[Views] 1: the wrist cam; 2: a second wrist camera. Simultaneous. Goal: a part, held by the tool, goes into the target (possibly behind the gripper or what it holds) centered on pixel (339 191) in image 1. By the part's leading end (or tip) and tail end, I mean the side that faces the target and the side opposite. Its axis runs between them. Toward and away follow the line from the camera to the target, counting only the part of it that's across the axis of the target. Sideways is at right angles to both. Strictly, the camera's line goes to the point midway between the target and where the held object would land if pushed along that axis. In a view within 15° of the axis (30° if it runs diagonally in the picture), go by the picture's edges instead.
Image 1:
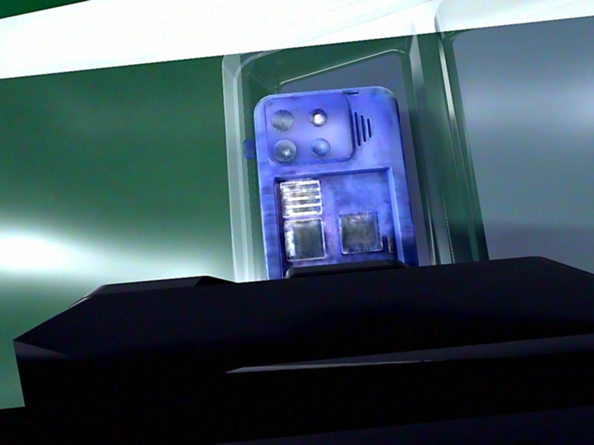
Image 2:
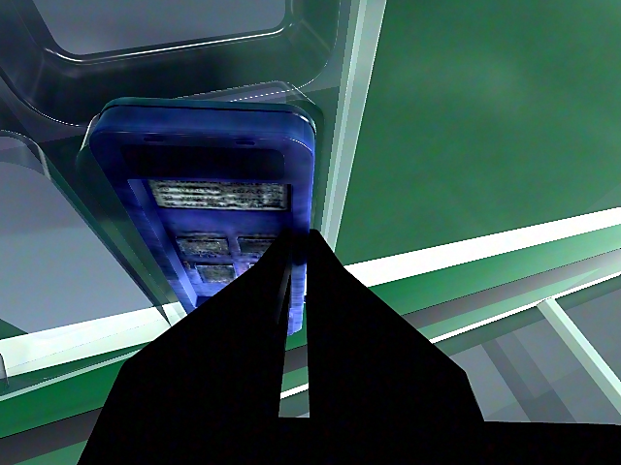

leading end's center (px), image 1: (331, 262)
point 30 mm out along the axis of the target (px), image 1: (319, 175)
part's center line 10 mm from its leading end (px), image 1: (334, 262)
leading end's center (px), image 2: (244, 242)
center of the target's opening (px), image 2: (237, 250)
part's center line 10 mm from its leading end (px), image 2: (241, 264)
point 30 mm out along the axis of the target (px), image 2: (254, 304)
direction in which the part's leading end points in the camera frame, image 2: [0.00, -0.81, 0.59]
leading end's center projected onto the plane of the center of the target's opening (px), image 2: (233, 210)
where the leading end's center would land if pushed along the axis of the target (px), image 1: (341, 263)
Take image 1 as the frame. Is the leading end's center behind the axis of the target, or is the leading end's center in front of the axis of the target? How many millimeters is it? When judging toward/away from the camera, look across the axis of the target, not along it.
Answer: 13.9 mm in front
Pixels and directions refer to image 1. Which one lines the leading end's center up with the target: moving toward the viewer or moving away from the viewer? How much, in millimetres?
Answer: 13.9 mm away
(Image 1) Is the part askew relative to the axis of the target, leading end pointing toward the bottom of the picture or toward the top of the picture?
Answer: down
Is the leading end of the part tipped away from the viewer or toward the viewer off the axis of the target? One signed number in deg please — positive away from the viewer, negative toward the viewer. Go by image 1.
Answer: 19
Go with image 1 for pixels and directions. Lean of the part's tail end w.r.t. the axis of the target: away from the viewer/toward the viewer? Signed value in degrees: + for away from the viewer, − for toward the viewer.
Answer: -19
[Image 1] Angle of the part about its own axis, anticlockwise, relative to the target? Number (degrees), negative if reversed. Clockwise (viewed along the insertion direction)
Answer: 0
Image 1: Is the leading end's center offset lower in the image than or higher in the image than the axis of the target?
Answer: lower
